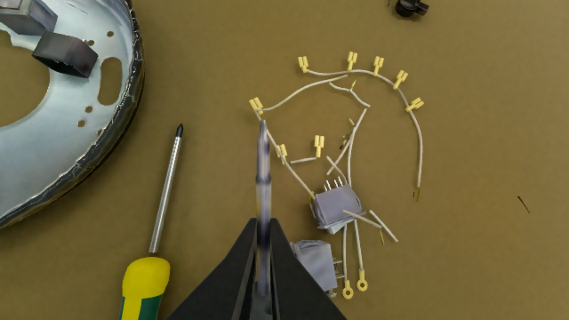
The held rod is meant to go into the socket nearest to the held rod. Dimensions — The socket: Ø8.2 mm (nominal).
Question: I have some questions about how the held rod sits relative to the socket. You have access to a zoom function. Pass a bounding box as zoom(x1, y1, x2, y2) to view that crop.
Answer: zoom(210, 220, 310, 320)
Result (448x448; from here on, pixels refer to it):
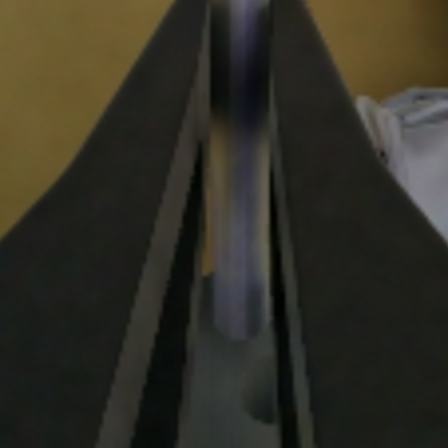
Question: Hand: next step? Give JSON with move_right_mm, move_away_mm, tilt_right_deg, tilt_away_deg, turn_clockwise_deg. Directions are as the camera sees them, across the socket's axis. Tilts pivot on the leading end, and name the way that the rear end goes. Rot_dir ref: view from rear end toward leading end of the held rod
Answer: {"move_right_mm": 4.0, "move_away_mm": -8.5, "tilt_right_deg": 1, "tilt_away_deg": 0, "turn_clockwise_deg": 0}
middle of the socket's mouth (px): (274, 388)
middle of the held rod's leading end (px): (242, 318)
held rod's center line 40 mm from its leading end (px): (240, 46)
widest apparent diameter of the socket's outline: 73 px
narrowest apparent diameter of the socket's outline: 69 px
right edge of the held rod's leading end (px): (271, 318)
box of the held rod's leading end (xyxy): [213, 293, 271, 346]
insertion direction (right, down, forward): [-0.04, 0.94, 0.34]
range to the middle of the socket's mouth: 13.5 cm
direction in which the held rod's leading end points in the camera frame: [-0.03, 0.94, 0.34]
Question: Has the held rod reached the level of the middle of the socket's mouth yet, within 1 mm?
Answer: yes
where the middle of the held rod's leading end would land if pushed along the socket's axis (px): (242, 321)
